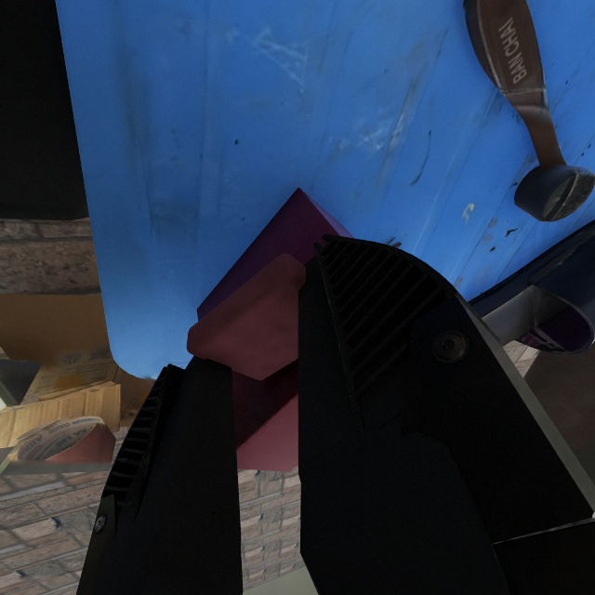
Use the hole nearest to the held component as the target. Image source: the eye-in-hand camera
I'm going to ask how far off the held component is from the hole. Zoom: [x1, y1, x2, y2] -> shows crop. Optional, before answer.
[120, 230, 410, 520]
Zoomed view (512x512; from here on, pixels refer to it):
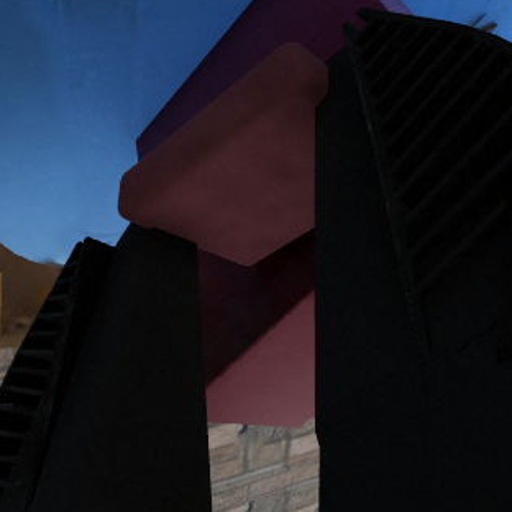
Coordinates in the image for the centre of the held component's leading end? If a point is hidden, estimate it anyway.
[325, 202]
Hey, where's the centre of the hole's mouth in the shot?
[327, 190]
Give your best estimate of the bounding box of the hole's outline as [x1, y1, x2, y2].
[247, 88, 427, 289]
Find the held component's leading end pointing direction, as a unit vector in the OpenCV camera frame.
[0.66, 0.44, 0.61]
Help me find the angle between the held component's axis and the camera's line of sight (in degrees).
47
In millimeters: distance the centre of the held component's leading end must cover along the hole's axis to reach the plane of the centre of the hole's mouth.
6.3 mm
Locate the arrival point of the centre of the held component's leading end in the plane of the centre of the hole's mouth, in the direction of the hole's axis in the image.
[343, 210]
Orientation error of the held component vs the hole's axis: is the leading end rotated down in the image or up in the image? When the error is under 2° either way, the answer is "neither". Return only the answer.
Down
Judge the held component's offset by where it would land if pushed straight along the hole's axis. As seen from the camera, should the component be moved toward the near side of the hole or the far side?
far
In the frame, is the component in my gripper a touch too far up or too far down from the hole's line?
down
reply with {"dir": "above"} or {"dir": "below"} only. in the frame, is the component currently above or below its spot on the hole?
{"dir": "below"}
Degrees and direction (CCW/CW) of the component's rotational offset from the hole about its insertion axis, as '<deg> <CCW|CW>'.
12 CW
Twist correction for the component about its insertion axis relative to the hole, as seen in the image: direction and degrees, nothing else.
counterclockwise 12°
